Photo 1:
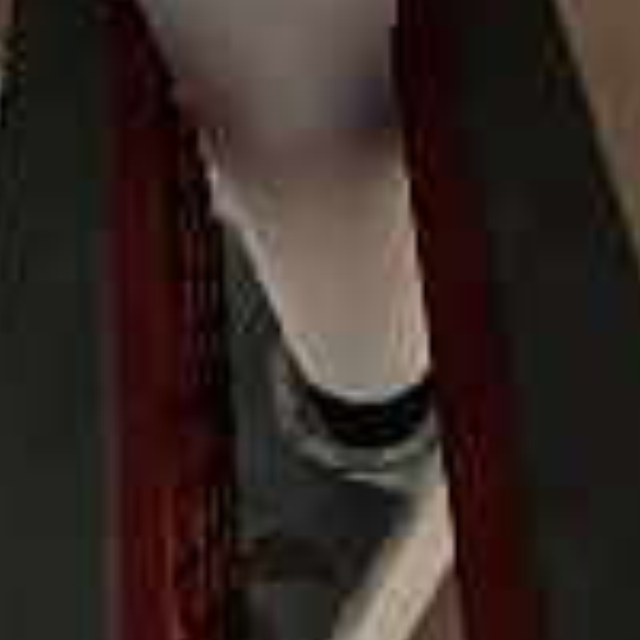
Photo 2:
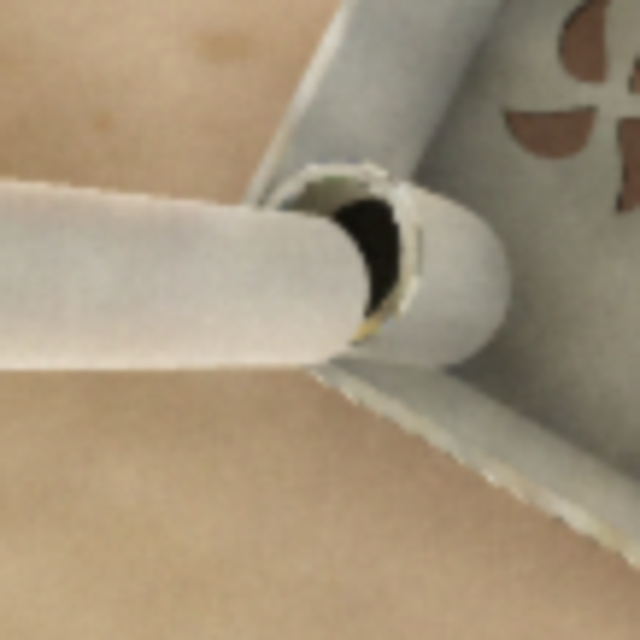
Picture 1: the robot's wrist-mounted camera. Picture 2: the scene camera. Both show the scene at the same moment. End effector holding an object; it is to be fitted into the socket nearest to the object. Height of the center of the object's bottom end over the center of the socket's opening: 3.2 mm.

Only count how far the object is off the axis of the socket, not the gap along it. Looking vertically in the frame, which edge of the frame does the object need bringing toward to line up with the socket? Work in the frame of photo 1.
The bottom edge

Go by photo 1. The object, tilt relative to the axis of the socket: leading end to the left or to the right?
left

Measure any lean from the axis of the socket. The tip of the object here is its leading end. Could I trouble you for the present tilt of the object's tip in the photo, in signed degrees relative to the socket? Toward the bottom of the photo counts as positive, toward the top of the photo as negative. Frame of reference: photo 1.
+4°

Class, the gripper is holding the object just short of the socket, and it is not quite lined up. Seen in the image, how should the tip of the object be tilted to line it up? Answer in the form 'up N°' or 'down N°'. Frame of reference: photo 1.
up 4°
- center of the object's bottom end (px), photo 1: (365, 329)
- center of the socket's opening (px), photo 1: (362, 375)
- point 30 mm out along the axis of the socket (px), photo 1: (270, 325)
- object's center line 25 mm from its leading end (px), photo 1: (344, 255)
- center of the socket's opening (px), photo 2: (331, 253)
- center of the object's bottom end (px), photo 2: (306, 290)
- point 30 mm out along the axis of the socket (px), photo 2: (159, 197)
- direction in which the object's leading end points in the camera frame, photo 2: [0.49, 0.11, 0.86]
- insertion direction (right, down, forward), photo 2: [0.35, 0.19, 0.92]
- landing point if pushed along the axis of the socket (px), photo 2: (321, 294)
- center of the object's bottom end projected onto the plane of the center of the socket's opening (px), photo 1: (373, 334)

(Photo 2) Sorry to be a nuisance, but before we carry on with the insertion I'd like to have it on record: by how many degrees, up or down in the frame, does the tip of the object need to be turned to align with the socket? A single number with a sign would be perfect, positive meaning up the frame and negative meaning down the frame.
-7°

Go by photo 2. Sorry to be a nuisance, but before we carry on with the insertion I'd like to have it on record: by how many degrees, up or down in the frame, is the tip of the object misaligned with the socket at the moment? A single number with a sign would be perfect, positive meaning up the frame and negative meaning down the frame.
+7°
